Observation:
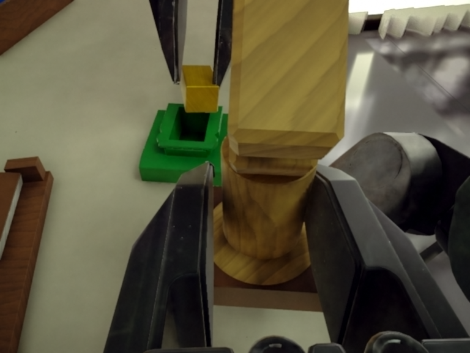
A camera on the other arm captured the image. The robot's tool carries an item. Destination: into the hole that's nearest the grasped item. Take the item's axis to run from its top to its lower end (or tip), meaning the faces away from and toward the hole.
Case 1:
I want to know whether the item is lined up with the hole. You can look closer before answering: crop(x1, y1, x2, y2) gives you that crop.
crop(150, 30, 270, 150)
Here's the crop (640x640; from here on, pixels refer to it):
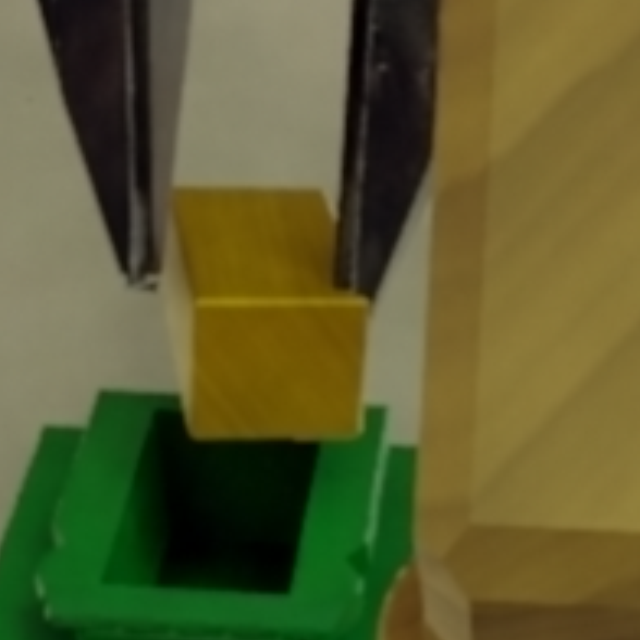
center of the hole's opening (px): (218, 497)
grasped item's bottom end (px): (259, 377)
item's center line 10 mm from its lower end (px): (262, 281)
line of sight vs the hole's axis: 52.5°
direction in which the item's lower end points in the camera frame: [-0.10, 0.78, 0.62]
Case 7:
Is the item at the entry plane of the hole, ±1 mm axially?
no
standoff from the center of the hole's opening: 6.1 mm
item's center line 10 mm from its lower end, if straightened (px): (253, 287)
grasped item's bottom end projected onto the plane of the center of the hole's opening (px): (262, 429)
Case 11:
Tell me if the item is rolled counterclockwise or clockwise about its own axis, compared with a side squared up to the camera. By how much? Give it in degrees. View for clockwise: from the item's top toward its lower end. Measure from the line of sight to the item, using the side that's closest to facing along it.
counterclockwise, 8.2°
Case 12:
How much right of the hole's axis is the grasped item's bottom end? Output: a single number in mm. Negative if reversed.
4.8
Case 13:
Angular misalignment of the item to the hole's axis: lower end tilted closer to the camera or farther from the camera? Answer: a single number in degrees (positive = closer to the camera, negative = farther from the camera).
6.7
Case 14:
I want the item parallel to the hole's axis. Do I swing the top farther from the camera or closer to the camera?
closer
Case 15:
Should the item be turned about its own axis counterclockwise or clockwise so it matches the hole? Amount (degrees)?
clockwise, 15.4°
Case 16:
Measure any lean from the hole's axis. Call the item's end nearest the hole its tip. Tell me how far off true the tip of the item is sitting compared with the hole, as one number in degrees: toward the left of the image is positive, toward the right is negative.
5.4°
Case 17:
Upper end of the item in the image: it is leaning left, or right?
right
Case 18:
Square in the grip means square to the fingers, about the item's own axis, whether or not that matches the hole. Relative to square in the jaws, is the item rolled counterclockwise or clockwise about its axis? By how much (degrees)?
counterclockwise, 15.6°
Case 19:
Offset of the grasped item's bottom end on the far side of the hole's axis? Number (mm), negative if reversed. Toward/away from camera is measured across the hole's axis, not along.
10.6
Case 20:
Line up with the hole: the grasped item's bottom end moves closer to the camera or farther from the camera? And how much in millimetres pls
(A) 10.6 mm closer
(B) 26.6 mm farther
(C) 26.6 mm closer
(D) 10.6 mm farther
A
